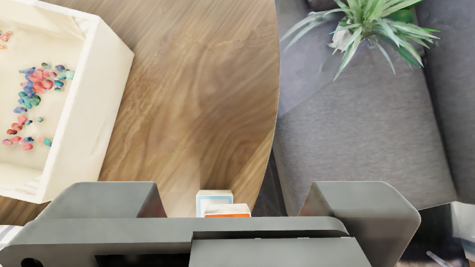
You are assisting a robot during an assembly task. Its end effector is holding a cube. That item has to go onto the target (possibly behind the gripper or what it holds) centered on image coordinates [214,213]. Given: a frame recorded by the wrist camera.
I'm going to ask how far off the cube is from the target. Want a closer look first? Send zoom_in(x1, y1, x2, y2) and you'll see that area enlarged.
zoom_in(170, 147, 290, 267)
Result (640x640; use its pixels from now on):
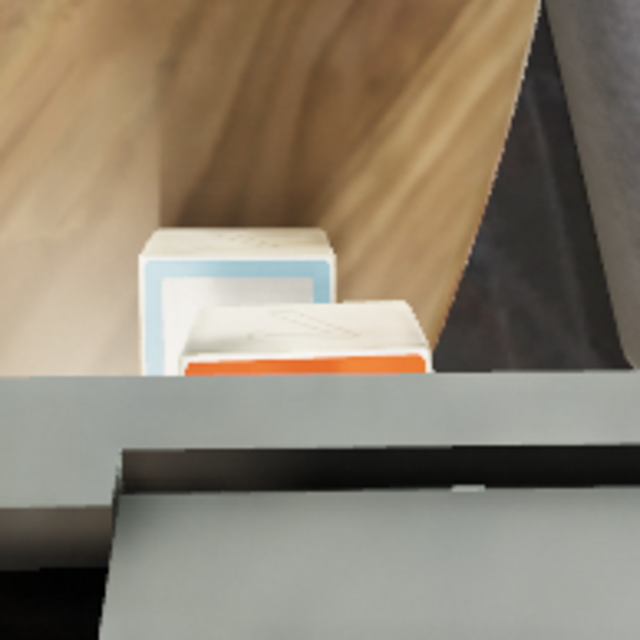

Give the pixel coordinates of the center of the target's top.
(239, 352)

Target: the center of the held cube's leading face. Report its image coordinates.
(305, 413)

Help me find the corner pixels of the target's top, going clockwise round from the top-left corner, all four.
(143, 260), (334, 256), (335, 444), (142, 450)

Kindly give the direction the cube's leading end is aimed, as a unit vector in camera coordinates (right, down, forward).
[-0.05, 0.08, 1.00]

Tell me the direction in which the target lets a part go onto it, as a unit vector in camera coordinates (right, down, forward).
[-0.06, 0.07, 1.00]

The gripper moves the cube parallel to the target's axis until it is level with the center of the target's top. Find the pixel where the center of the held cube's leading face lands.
(304, 381)

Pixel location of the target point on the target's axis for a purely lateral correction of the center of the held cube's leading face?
(234, 381)

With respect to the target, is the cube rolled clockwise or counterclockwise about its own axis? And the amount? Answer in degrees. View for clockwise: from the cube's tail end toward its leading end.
Counterclockwise, 1 deg

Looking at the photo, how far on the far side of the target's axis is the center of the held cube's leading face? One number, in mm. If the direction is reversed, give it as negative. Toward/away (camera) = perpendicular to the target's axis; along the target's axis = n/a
3.9

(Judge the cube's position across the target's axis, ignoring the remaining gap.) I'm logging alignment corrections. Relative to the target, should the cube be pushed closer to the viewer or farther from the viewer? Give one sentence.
It should be pushed closer to the viewer.

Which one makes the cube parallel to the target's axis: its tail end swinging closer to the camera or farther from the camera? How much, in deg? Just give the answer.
0 deg

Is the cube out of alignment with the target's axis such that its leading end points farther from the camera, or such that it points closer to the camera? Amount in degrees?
0 deg
